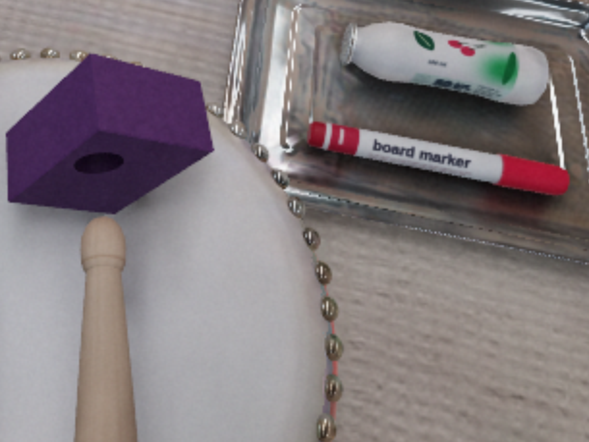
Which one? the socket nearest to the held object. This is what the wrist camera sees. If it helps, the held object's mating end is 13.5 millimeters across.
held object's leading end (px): (102, 218)
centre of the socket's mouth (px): (98, 163)
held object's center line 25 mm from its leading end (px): (104, 302)
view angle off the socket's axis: 67°
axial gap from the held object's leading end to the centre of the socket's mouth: 17 mm
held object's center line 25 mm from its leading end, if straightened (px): (111, 303)
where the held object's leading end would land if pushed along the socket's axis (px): (97, 166)
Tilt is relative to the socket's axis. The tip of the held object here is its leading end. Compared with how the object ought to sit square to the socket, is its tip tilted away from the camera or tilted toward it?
Away from the camera
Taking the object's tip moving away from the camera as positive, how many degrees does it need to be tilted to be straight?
-4°
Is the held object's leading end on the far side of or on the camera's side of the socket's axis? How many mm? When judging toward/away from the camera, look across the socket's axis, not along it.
2 mm to the far side
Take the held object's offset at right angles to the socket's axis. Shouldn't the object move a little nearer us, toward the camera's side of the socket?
Yes
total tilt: 7°
